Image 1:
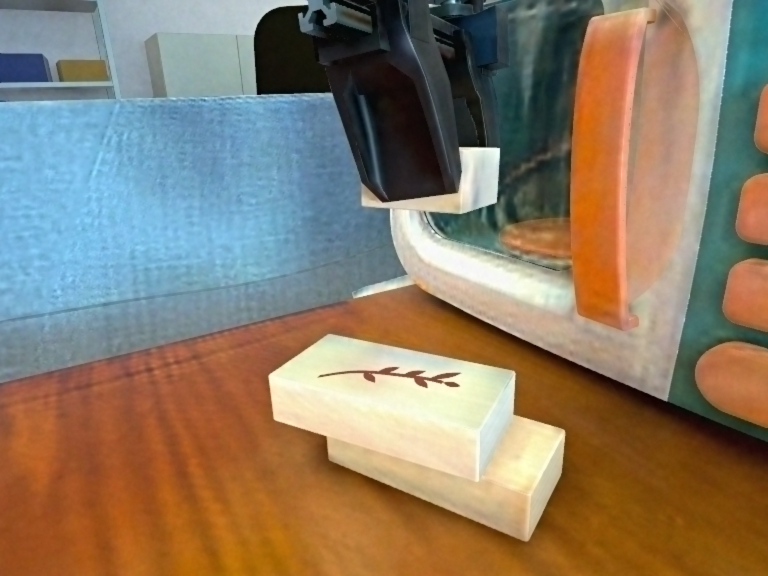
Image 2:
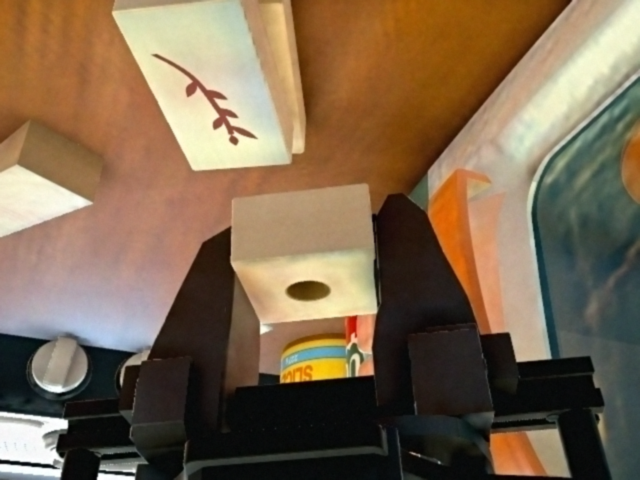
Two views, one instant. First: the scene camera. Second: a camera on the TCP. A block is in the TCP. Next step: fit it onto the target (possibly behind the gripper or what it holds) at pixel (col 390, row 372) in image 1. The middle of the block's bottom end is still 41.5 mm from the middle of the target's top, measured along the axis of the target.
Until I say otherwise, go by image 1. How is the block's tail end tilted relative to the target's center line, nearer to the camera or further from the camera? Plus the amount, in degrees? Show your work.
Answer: If it were straight, the block would be seen about 79° from end-on
It's seen about 83° from end-on
Its tail end leans 83 - 79 = 4° further from the camera, so its leading end points nearer to the camera
Answer: 4° further
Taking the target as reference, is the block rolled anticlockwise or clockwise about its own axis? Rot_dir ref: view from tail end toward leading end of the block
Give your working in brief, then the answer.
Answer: Across its leading end, its midline runs from (385, 201) to (480, 208)
Matched to the target, that would run from (385, 201) to (481, 208)
So it's rolled about 2° clockwise
Answer: clockwise
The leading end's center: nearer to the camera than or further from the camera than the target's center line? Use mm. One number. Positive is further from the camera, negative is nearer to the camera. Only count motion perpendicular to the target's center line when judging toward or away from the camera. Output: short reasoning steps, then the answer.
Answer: Image 1: leading end at (431, 204), target at (390, 372)
Image 2: leading end at (309, 227), target at (212, 98)
Let g be the gap along the axis, d the offset away from image 1's camera, and s the offset to the right in image 1
s ≈ 12.4 mm
In image 1 it looks 47.7 mm out along the axis: 0.88 g + 0.48 d - 0.02 s = 47.7
In image 2 it looks 24.8 mm out along the axis: 0.75 g - 0.49 d + 0.45 s = 24.8
Solving: g = 41.4 mm, d = 24.1 mm
Answer: 24.1
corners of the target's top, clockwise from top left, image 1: (266, 375), (328, 332), (517, 370), (480, 431)
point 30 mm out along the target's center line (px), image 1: (386, 268)
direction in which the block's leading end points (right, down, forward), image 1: [0.00, 0.96, 0.28]
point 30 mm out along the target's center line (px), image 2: (199, 192)
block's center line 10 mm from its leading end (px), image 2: (310, 266)
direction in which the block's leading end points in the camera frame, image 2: [-0.04, -0.85, 0.52]
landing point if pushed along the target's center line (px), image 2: (315, 91)
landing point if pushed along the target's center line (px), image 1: (431, 335)
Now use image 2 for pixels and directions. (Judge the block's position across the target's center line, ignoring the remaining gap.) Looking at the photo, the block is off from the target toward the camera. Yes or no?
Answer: Yes
